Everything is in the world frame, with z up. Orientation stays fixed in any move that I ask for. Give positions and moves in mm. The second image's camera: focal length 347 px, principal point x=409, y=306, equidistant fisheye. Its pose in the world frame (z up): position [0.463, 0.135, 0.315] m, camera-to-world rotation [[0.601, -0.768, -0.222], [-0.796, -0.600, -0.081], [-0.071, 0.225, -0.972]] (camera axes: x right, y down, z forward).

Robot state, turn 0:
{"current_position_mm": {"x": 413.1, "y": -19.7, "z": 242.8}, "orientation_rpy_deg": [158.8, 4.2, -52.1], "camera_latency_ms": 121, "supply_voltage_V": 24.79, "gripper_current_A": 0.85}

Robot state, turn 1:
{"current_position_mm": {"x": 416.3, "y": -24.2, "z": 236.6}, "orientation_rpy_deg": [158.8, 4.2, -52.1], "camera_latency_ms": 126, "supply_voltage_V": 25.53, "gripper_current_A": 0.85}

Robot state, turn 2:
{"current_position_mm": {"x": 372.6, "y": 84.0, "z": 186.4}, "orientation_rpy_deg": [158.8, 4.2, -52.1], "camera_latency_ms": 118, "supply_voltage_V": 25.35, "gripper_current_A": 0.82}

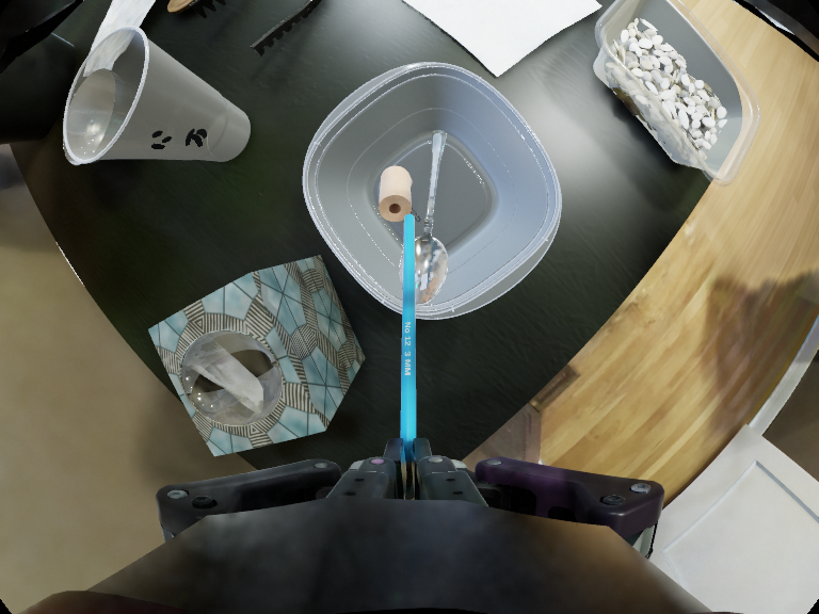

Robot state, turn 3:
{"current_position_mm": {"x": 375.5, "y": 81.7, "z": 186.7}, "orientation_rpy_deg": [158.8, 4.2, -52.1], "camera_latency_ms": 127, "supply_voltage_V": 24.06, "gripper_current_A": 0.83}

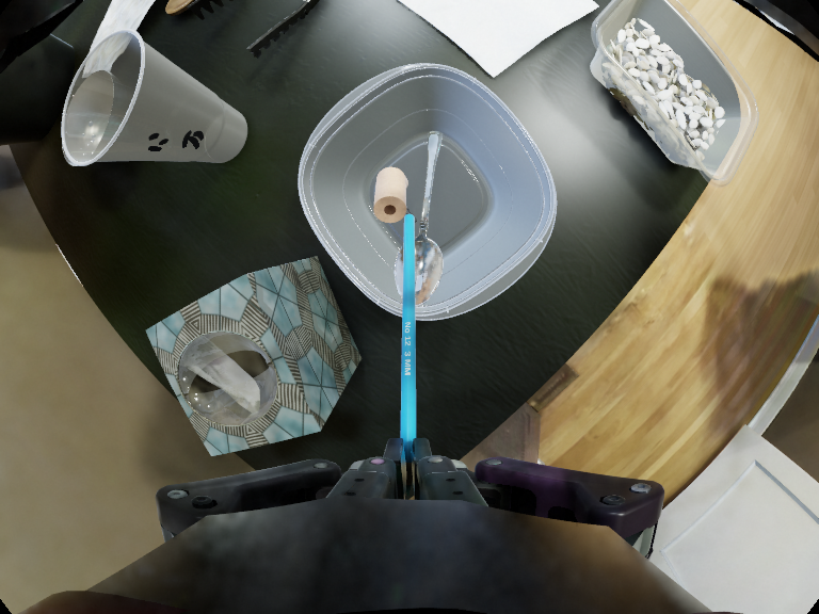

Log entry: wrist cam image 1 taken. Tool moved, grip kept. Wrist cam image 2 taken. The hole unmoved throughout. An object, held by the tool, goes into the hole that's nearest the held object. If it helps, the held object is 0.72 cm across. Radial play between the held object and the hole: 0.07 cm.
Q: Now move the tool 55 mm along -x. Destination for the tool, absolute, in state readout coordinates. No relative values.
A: {"x": 320.5, "y": 81.7, "z": 186.7}
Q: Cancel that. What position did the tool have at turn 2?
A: {"x": 372.6, "y": 84.0, "z": 186.4}
